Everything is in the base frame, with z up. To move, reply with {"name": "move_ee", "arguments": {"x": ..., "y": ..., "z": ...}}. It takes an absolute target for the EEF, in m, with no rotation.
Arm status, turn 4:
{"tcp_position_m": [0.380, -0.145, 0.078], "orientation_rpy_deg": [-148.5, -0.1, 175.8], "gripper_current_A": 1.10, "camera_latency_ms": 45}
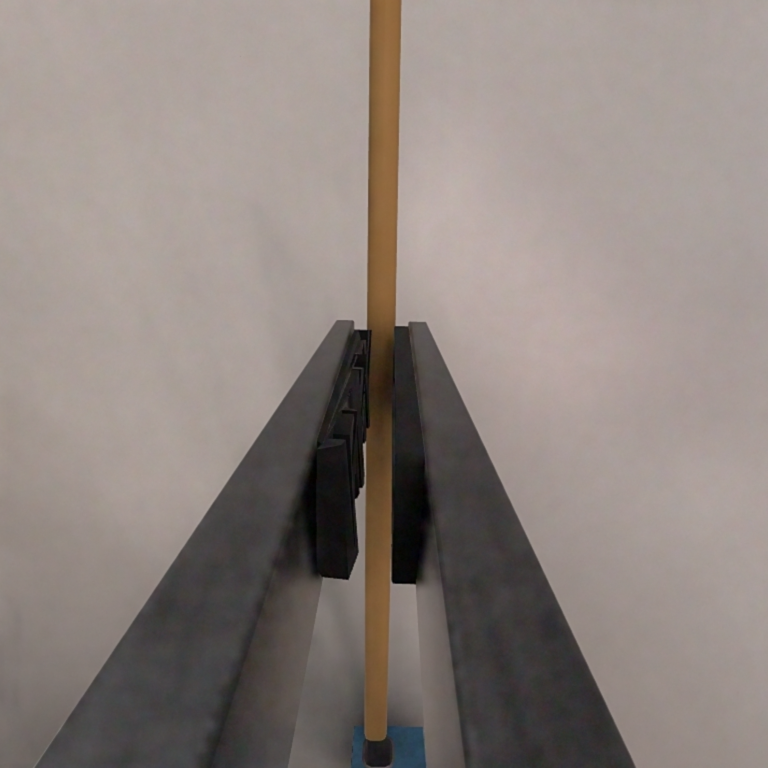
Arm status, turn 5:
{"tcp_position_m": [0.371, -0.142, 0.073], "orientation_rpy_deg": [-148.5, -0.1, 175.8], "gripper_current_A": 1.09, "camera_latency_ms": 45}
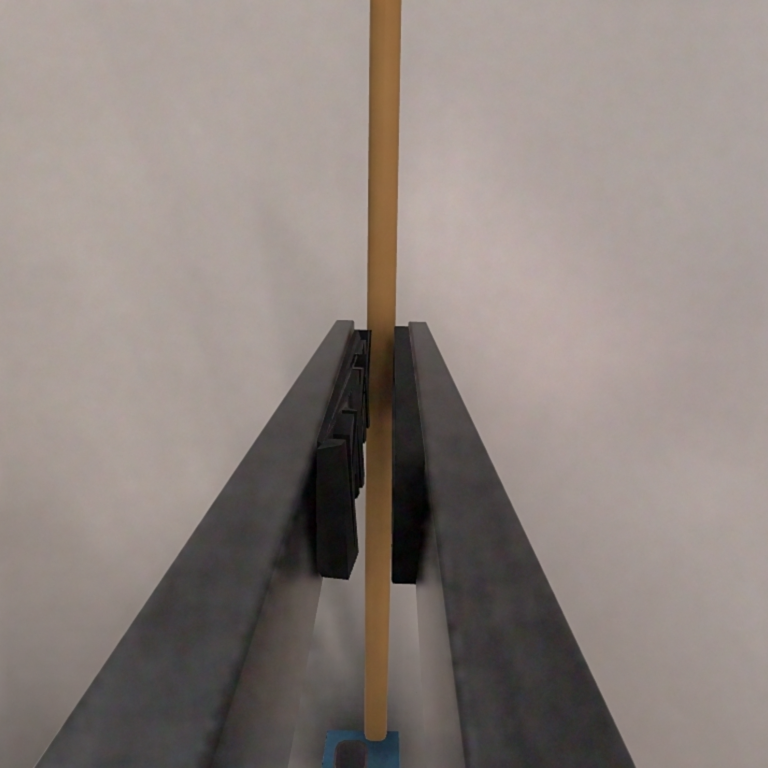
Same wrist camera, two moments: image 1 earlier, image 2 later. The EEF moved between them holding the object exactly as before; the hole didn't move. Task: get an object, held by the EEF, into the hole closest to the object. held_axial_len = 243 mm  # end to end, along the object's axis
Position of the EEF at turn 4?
[0.380, -0.145, 0.078]
